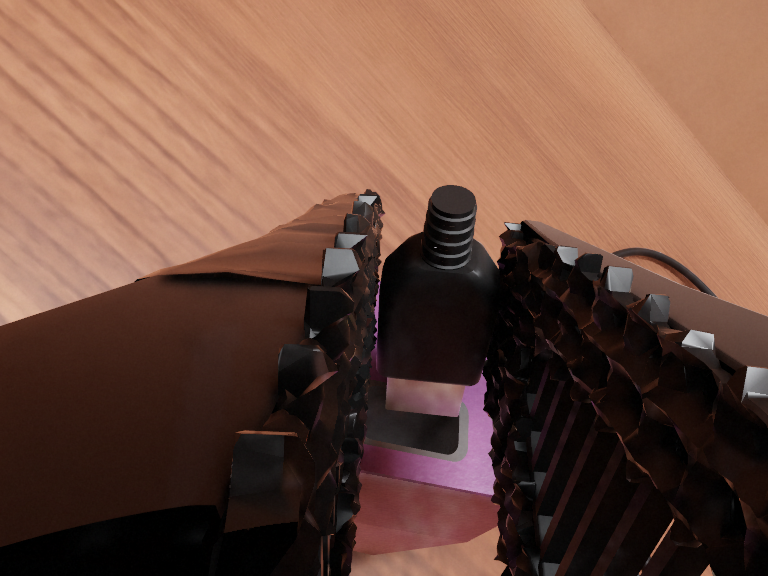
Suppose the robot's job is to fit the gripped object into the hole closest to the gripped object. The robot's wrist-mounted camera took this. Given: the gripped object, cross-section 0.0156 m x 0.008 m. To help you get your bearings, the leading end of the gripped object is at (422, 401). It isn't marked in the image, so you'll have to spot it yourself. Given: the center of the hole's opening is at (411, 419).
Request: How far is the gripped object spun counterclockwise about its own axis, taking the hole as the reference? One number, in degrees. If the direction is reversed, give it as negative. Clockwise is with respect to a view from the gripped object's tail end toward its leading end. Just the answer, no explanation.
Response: -1
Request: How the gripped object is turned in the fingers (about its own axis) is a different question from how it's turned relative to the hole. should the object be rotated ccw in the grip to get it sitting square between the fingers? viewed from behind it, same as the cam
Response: yes
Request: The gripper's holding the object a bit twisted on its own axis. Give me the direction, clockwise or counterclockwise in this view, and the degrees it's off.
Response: Clockwise, 2°
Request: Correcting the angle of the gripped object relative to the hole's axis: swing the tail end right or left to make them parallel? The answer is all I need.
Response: right
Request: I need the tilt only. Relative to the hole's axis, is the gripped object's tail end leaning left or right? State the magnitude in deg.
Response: left, 13°
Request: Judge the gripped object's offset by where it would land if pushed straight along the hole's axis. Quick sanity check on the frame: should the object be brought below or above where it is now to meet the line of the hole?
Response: Below
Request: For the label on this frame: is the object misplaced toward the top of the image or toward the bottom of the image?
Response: Top
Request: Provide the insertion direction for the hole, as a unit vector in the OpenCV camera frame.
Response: [-0.27, 0.53, 0.80]
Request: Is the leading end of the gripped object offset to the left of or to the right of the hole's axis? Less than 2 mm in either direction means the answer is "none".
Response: none
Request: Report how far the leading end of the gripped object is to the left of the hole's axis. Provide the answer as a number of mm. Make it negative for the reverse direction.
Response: -0.5
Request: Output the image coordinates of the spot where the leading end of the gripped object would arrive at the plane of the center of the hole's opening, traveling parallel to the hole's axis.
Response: (413, 411)
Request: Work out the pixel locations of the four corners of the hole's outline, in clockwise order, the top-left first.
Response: (365, 383), (459, 403), (458, 457), (358, 436)
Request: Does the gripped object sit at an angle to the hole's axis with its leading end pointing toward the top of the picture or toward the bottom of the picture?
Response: down
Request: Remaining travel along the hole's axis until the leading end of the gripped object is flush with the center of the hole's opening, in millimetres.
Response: 4.7 mm
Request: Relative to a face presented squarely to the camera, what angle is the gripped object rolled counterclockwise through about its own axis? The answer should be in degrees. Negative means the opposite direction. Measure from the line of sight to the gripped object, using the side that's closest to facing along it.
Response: 4
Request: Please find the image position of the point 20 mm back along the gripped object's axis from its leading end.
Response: (433, 326)
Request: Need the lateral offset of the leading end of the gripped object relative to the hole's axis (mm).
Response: 1.5 mm
